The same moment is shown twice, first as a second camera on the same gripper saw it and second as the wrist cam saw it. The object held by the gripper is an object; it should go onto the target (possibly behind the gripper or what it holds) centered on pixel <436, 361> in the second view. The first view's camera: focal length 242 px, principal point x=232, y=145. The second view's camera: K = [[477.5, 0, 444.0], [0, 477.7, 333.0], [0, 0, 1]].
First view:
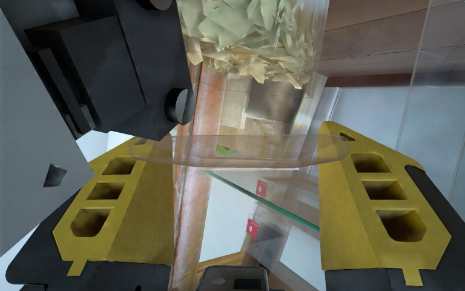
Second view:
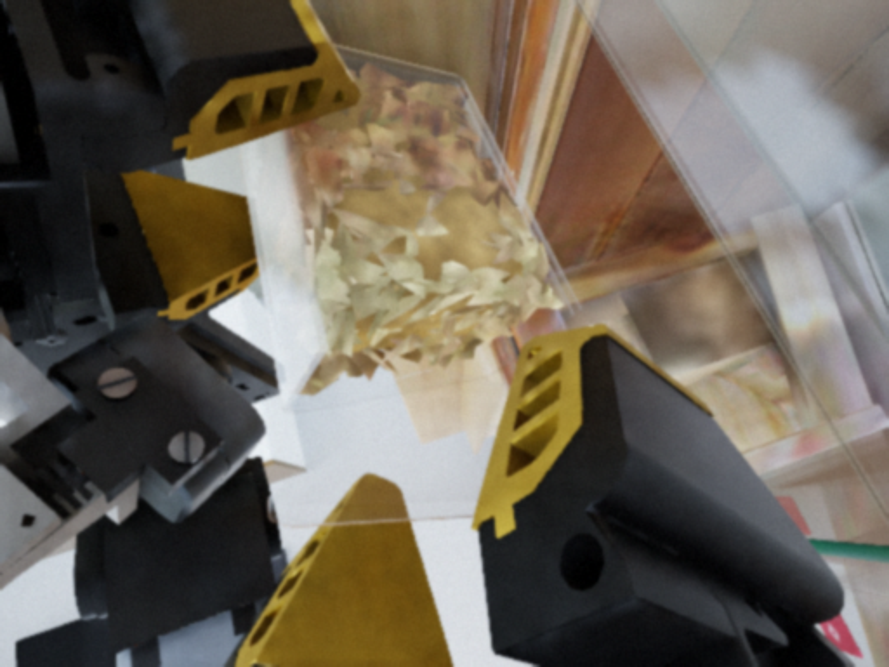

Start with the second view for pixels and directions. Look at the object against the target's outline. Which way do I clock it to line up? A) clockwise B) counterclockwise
B

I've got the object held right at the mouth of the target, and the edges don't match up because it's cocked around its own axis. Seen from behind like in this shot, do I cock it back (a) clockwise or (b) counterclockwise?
b

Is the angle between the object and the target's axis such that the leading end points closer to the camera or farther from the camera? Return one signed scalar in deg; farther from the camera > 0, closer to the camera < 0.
15.4

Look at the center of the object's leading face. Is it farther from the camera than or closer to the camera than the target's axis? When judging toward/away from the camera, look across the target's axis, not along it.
Closer

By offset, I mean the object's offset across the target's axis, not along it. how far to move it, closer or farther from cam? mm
farther, 14 mm
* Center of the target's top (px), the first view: x=237, y=80
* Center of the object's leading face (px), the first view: x=243, y=151
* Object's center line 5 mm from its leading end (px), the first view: x=243, y=162
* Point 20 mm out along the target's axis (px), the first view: x=231, y=120
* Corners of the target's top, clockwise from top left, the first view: x=110, y=47, x=280, y=52, x=315, y=100, x=221, y=90
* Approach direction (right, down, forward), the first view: [0.16, -0.98, -0.10]
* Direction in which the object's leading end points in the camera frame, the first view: [0.01, -0.99, 0.12]
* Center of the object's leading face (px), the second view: x=466, y=454
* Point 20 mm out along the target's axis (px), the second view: x=455, y=418
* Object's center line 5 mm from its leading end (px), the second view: x=472, y=471
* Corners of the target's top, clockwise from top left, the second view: x=330, y=330, x=595, y=305, x=490, y=377, x=276, y=417
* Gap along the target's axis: 33 mm
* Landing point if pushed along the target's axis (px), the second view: x=431, y=349
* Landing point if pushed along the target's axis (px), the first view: x=255, y=78
